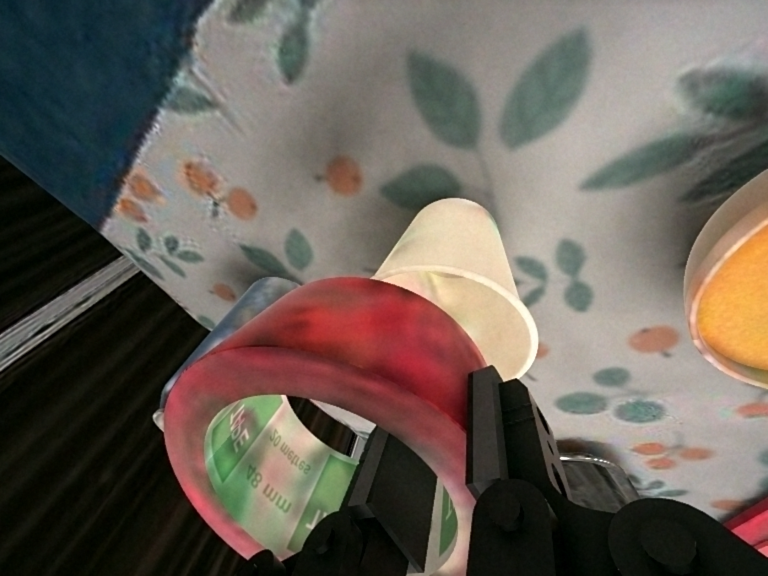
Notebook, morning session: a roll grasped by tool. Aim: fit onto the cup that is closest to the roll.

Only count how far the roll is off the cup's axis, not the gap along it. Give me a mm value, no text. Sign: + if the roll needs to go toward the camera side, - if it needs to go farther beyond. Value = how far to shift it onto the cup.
21.3
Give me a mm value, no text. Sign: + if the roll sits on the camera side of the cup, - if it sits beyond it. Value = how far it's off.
-21.3
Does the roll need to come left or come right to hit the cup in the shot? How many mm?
Right, 22.4 mm
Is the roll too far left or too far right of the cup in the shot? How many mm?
Left, 22.4 mm
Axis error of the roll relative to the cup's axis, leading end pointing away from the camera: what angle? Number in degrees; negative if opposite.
18
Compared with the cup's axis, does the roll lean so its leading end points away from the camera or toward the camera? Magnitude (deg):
18° away
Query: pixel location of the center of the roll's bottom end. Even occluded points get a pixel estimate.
(364, 395)
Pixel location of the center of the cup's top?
(434, 343)
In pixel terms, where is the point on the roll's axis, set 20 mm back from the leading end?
(348, 432)
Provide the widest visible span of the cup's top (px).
195
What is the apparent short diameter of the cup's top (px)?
128
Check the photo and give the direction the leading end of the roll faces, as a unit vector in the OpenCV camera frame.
[0.25, -0.36, 0.90]
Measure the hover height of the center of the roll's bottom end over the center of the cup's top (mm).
19.5
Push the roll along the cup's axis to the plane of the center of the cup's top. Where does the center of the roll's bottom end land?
(377, 358)
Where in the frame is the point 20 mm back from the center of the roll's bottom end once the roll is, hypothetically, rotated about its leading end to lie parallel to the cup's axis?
(349, 442)
